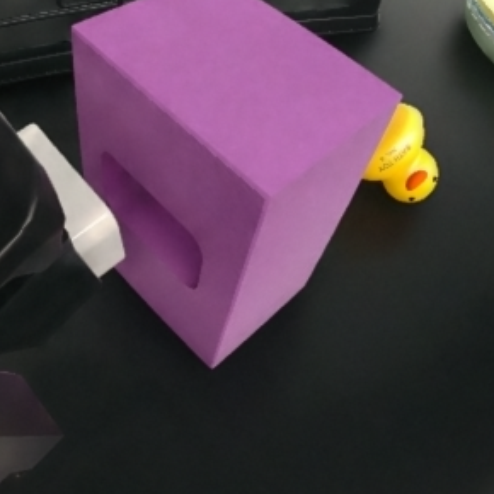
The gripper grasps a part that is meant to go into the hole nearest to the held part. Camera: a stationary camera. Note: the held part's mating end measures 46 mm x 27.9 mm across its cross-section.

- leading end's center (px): [76, 190]
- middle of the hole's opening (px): [147, 221]
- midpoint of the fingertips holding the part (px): [20, 238]
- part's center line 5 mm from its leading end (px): [62, 199]
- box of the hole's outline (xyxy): [101, 153, 202, 288]
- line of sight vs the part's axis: 78°
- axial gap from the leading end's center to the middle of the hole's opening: 0.014 m
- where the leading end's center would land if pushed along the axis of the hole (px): [115, 167]
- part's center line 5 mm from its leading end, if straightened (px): [62, 198]

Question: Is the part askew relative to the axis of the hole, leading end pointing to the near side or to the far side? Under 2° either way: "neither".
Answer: near side

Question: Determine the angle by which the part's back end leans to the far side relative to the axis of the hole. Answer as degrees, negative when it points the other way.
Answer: 5

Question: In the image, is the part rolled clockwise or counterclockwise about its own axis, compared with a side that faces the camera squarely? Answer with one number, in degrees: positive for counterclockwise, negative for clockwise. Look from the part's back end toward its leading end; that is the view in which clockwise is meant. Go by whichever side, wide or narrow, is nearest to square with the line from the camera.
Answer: 34
